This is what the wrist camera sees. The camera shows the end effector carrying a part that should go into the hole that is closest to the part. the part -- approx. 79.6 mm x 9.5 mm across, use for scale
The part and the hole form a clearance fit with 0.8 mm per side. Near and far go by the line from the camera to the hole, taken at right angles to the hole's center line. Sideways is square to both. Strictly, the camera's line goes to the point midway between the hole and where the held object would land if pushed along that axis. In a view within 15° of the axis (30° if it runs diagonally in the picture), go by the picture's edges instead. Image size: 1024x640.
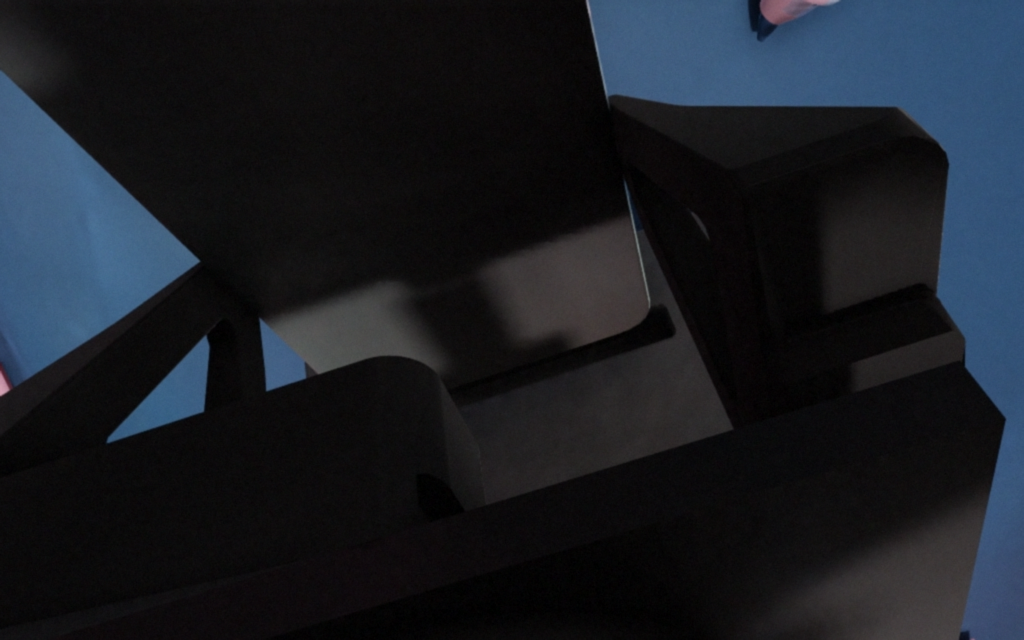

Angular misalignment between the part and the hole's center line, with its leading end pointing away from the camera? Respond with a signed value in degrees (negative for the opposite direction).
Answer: 1

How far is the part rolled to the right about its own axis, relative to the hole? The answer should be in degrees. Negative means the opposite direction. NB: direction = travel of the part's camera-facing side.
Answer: -1

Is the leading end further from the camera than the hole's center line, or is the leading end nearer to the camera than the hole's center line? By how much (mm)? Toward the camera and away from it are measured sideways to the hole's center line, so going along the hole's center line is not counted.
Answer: 0 mm
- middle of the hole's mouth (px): (527, 366)
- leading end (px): (502, 357)
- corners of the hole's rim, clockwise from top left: (385, 395), (664, 301), (678, 335), (390, 430)
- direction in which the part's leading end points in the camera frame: [0.25, 0.49, 0.83]
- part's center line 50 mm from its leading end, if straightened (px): (439, 245)
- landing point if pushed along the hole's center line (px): (512, 375)
